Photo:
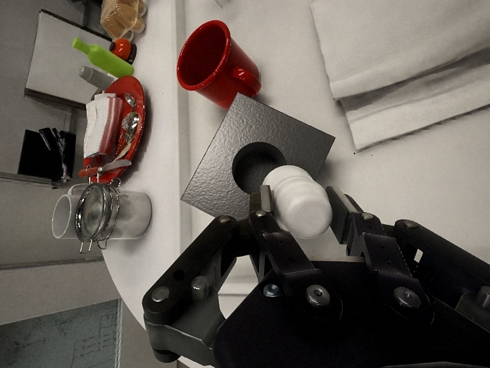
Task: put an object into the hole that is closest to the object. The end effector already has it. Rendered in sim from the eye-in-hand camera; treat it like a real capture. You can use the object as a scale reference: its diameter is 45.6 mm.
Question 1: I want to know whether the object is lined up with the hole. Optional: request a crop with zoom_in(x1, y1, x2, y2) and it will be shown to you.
zoom_in(180, 90, 380, 290)
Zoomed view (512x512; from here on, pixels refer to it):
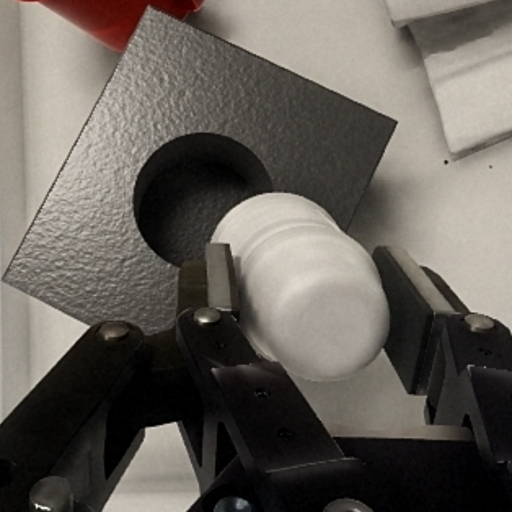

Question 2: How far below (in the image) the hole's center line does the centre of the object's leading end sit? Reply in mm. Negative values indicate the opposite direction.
22.1

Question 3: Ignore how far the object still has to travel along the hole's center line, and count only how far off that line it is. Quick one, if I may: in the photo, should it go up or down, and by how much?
Up, 22.1 mm

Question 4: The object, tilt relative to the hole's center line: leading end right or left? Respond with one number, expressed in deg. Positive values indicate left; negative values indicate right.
0

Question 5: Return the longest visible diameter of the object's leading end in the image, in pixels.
138 px

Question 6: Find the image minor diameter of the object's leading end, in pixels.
133 px

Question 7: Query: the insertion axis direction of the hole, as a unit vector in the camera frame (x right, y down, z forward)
[0.01, 0.14, 0.99]

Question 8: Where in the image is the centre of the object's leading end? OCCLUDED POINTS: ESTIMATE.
(275,260)

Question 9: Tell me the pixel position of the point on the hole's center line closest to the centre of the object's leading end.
(204,195)

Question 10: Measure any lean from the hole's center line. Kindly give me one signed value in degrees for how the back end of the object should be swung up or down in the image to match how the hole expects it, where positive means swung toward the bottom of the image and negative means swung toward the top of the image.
-17°

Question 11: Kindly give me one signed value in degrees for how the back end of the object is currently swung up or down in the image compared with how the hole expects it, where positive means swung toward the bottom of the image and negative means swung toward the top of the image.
+17°

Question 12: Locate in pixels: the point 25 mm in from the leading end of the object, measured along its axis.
(289,278)

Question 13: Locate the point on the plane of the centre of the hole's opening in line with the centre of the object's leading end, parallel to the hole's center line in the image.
(271,263)

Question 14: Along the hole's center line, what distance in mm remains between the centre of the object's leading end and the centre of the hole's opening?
Unclear from nearly end-on: roughly 0 to 14 mm. A look from the side would help.

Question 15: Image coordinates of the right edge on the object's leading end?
(344,261)

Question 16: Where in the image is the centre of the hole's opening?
(203,201)

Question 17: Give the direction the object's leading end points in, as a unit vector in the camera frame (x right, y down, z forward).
[0.02, -0.17, 0.99]
